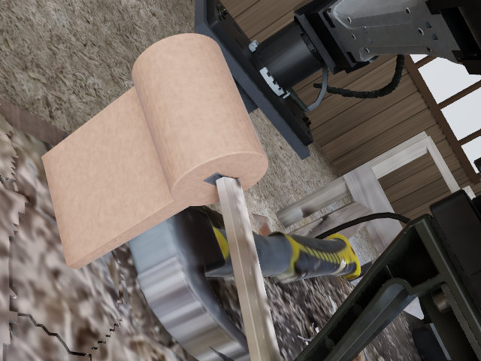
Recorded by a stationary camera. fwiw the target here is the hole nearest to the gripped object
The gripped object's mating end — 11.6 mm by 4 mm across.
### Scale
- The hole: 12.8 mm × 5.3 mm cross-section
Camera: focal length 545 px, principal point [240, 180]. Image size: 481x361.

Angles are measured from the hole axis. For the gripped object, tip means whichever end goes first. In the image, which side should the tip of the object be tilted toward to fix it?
Left

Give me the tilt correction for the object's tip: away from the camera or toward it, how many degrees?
Away from the camera, 5°

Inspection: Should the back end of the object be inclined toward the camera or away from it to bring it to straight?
The back end should be inclined 5° toward the camera.

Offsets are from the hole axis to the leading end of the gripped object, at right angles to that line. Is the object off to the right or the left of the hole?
It's off to the right.

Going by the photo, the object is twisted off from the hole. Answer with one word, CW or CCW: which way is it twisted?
CCW

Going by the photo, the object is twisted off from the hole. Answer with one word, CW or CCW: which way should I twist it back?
CW

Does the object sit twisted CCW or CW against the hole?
It sits twisted 7° CCW.
